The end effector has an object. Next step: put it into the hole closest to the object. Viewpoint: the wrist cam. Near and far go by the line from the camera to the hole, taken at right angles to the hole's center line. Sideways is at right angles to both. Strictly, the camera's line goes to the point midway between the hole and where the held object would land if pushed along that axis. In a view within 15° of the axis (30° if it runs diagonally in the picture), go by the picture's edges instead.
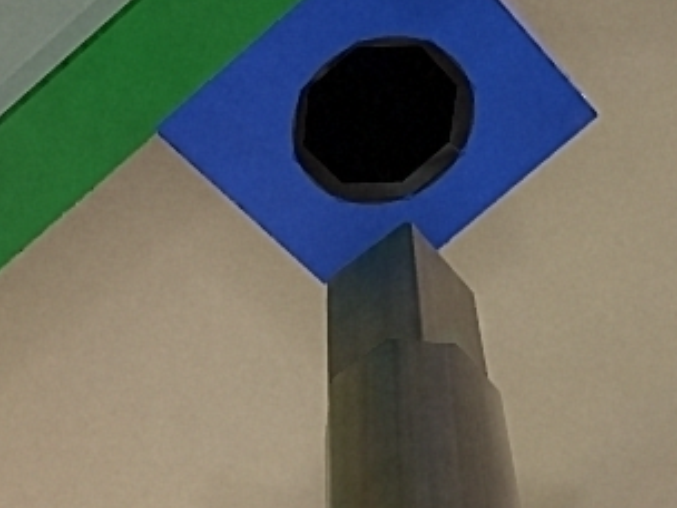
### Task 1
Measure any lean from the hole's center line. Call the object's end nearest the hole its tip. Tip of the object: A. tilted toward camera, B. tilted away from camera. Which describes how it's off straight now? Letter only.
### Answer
B
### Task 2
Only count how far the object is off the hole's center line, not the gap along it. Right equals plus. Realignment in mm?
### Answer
4.7 mm
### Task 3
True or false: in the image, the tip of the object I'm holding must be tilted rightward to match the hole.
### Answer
False
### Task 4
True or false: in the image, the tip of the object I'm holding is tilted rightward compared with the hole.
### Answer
True
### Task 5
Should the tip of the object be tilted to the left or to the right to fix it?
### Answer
The tip should be tilted to the left.
